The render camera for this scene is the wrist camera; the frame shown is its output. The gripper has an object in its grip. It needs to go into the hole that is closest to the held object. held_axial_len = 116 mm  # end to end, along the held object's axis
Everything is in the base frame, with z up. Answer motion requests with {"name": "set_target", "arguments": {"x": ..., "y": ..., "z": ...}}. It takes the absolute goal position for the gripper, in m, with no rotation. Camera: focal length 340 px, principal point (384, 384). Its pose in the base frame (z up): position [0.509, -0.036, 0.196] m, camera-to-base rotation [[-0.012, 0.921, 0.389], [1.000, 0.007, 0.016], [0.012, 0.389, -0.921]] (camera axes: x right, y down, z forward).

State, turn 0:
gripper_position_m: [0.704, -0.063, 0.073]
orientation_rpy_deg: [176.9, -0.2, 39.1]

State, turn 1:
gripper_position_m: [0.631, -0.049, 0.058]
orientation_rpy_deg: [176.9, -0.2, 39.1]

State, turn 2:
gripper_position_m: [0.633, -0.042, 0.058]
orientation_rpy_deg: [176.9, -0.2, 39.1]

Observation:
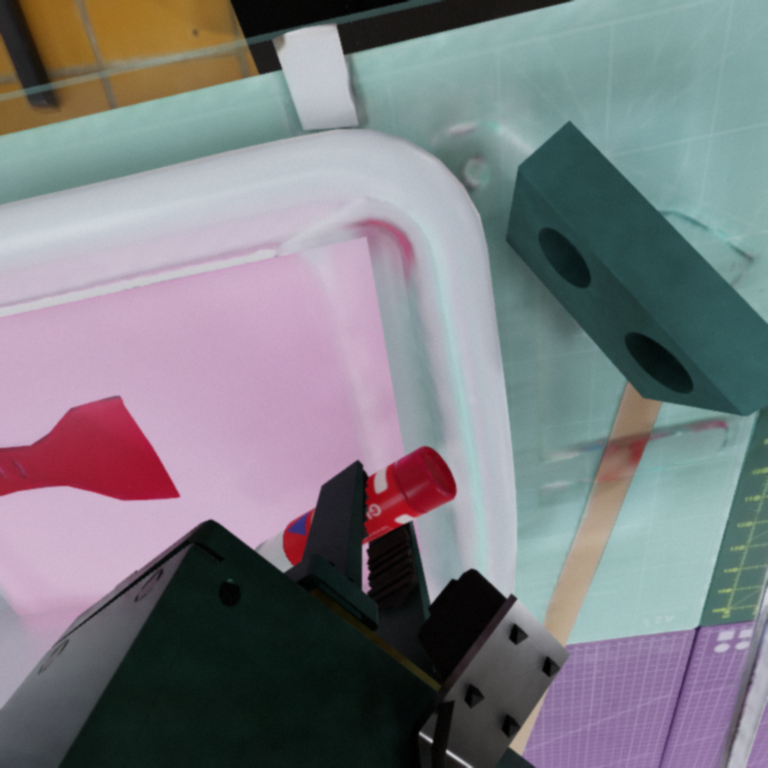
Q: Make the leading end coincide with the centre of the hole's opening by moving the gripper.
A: {"name": "set_target", "arguments": {"x": 0.577, "y": 0.034, "z": 0.066}}

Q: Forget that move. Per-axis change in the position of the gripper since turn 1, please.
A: [0.002, 0.007, 0.000]
